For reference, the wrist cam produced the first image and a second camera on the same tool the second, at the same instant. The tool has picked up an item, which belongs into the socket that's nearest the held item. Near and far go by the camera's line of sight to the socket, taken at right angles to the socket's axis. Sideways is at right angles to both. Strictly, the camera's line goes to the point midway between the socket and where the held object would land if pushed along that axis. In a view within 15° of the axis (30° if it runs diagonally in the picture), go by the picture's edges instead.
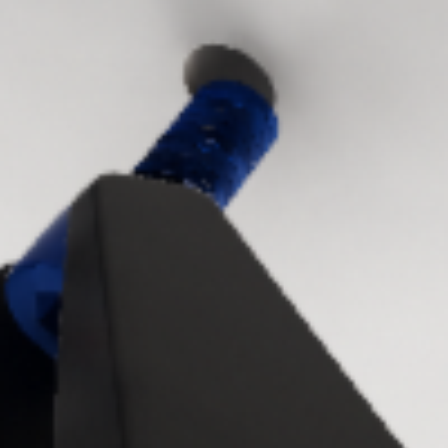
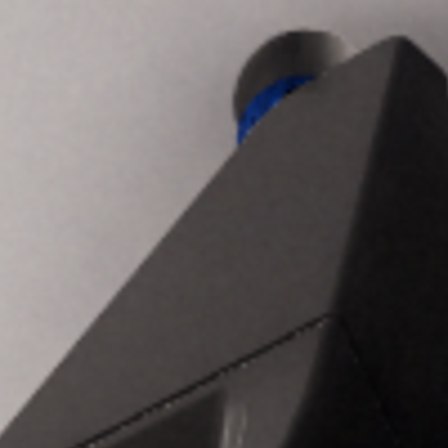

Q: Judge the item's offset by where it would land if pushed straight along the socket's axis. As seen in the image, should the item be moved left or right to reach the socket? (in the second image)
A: Right
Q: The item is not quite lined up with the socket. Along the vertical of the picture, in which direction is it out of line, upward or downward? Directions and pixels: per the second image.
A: Downward
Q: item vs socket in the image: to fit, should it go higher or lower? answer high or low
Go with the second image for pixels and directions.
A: high
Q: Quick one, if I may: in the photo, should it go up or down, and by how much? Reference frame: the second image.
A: Up, 1.8 mm
